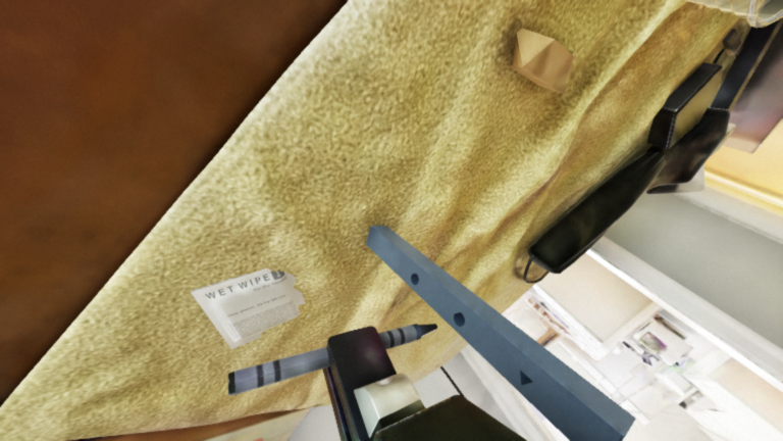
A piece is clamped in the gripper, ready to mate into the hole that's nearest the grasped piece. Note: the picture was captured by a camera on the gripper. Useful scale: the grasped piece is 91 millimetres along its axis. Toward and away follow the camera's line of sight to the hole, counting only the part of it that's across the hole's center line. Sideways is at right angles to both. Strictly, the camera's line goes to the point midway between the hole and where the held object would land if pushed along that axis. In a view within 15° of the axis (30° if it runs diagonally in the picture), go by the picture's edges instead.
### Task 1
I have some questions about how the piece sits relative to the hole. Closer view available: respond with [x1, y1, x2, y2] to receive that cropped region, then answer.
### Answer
[370, 270, 480, 380]
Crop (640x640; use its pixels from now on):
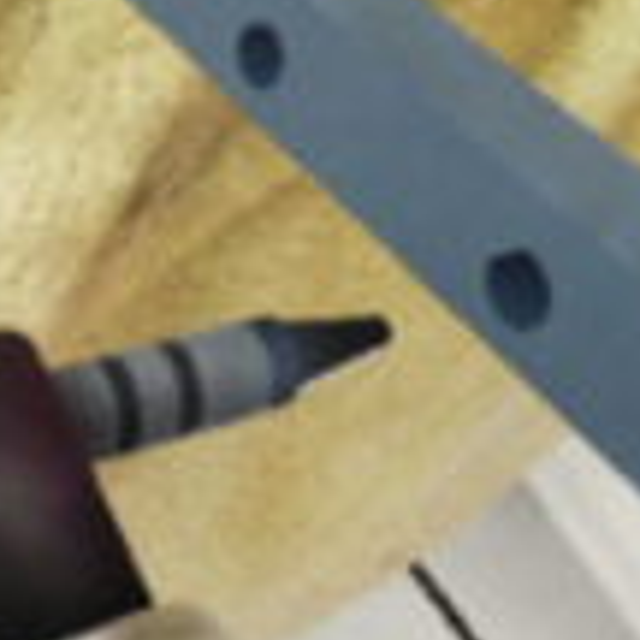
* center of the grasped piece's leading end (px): (386, 329)
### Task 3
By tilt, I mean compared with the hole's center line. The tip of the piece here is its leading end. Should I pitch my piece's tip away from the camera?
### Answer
Yes.
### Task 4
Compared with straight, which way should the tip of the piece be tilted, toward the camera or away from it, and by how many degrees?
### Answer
Away from the camera, 8°
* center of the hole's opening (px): (517, 288)
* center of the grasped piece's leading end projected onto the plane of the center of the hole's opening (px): (518, 290)
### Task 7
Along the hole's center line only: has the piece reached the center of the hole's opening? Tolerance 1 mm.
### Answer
no
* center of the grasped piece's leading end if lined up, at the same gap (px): (385, 327)
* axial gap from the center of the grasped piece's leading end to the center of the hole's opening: 18 mm
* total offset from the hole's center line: 0 mm
